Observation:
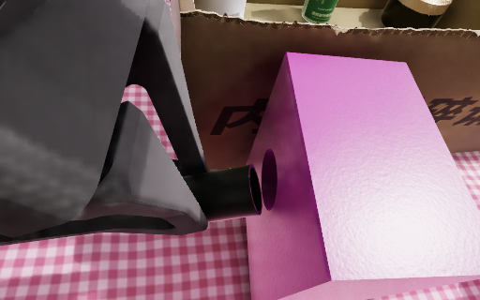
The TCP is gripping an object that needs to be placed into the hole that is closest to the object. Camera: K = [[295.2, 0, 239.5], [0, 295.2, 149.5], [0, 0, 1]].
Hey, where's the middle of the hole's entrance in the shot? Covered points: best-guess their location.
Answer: (268, 179)

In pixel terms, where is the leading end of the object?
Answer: (255, 189)

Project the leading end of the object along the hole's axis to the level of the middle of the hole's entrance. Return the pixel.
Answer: (268, 189)

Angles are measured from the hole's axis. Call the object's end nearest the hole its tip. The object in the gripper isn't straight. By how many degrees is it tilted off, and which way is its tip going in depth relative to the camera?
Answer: 24°, tip toward the camera

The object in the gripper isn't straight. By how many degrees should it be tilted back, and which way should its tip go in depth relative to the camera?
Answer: 24°, tip away from the camera

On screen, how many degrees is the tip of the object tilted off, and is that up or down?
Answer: 10°, up

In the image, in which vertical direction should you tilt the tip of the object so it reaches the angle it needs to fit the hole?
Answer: Down

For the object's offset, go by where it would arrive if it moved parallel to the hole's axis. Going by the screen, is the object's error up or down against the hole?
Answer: The error is down on the screen.

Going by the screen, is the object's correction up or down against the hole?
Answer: The correction is up on the screen.

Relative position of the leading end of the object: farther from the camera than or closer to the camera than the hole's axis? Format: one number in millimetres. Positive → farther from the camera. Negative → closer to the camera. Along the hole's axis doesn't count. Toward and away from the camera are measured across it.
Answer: 0
